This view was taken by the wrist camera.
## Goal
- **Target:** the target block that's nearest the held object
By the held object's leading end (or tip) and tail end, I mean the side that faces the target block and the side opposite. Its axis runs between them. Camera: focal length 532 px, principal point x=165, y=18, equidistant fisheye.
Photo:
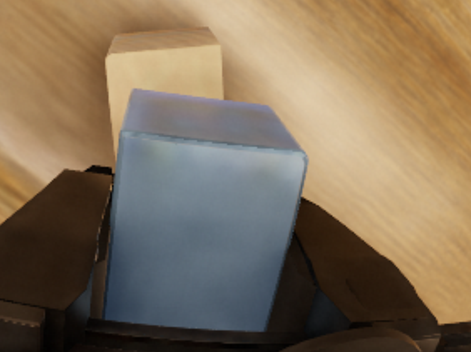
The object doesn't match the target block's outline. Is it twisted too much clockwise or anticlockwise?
clockwise
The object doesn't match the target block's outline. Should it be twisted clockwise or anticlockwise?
anticlockwise
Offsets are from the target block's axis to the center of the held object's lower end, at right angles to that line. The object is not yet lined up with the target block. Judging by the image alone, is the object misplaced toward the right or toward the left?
Toward the right
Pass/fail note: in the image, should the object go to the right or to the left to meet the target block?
To the left
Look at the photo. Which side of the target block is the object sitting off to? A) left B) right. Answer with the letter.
B
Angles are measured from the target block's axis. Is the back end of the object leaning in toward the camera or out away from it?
toward
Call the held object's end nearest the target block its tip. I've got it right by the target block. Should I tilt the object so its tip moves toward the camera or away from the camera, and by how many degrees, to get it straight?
Tip toward the camera, 2°
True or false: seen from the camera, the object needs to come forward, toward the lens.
True
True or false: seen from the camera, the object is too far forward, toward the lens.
False
